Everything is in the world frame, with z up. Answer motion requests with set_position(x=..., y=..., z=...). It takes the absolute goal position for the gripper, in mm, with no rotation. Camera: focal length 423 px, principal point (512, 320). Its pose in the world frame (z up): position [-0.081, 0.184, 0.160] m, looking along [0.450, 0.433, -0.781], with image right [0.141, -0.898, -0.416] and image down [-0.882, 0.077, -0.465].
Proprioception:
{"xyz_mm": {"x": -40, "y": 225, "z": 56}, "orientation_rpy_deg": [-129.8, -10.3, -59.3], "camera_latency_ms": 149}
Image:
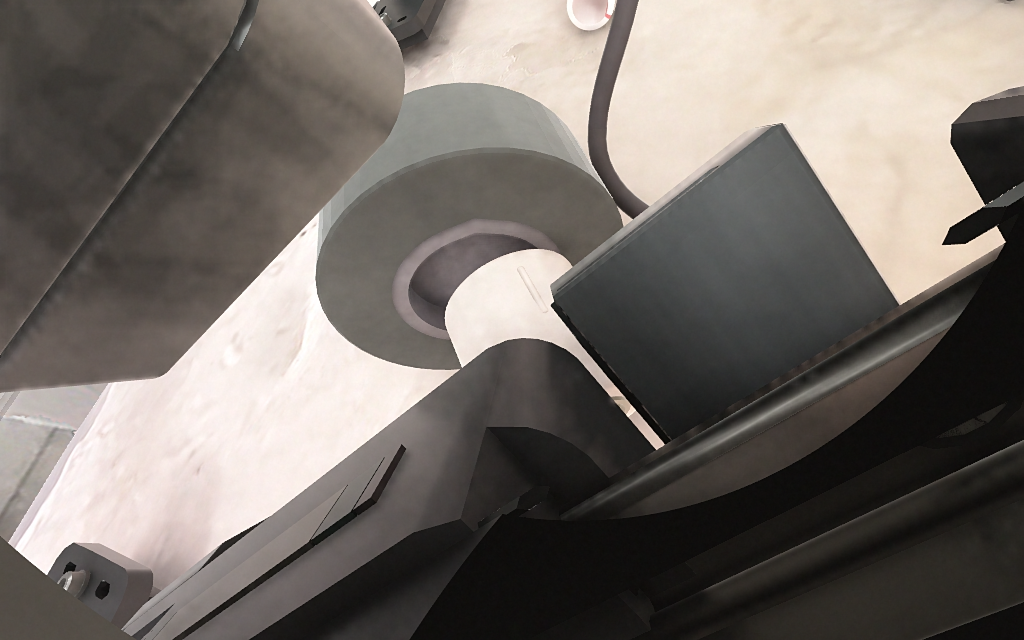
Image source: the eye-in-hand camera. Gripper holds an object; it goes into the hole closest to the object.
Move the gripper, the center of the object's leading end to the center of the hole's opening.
set_position(x=-38, y=233, z=60)

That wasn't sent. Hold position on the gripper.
set_position(x=-40, y=225, z=56)
